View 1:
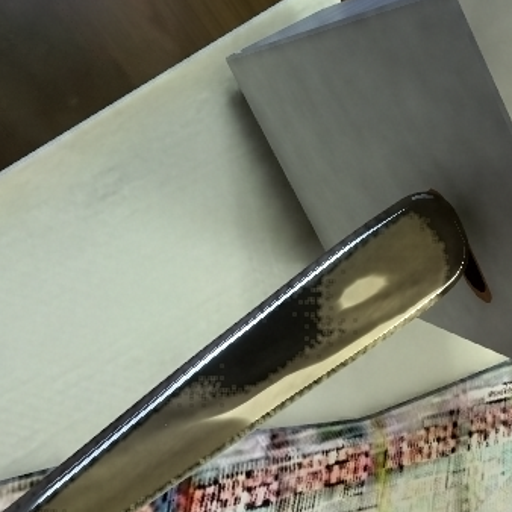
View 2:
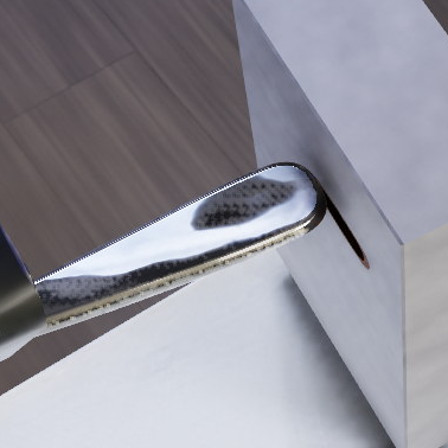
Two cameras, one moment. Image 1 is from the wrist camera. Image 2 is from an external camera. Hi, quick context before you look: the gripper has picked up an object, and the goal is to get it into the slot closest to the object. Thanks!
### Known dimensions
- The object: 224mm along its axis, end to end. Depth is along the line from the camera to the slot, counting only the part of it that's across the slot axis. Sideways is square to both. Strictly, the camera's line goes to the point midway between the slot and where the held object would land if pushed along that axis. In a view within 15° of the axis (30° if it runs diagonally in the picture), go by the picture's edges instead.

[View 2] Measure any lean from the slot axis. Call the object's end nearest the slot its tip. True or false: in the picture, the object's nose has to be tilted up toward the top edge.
True
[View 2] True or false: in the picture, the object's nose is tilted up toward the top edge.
False
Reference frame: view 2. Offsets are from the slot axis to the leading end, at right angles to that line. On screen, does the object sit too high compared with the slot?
Yes
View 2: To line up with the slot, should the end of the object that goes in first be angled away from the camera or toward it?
toward
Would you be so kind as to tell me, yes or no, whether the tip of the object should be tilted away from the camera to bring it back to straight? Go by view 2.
No
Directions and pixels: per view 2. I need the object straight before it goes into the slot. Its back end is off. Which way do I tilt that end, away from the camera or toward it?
Away from the camera.
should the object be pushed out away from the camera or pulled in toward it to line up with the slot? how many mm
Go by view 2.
pushed out away from the camera, 2.6 mm
